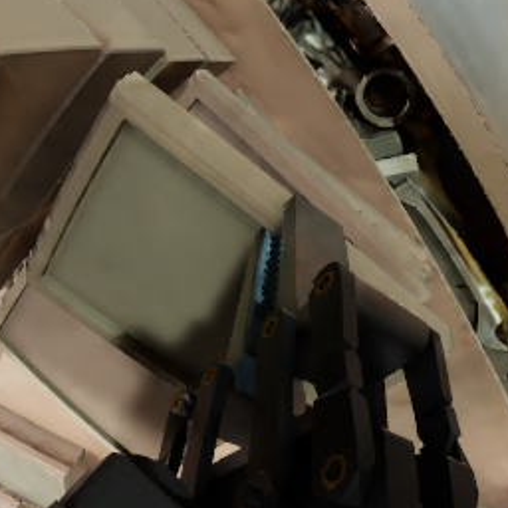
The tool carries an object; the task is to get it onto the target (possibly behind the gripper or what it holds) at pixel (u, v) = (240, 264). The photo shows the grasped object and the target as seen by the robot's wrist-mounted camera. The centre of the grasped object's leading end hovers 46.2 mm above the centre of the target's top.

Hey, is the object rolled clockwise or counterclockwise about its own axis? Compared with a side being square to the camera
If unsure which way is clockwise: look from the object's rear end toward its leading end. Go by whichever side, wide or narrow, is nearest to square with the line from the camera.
clockwise

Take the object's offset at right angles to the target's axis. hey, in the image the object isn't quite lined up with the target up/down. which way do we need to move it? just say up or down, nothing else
down

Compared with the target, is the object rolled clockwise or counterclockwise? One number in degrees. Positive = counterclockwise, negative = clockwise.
1

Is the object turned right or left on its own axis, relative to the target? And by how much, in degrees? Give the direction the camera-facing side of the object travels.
1 deg left

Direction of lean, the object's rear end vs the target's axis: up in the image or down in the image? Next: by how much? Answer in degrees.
12 deg down

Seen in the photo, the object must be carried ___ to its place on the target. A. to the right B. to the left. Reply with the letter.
B

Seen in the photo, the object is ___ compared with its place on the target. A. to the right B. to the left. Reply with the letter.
A
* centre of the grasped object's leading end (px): (222, 296)
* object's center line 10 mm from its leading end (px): (216, 310)
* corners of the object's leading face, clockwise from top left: (134, 70), (454, 331), (282, 432), (33, 263)
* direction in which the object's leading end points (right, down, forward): [0.17, -0.60, 0.79]
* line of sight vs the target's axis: 29 deg
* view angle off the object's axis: 44 deg
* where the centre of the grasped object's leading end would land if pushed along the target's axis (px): (246, 257)
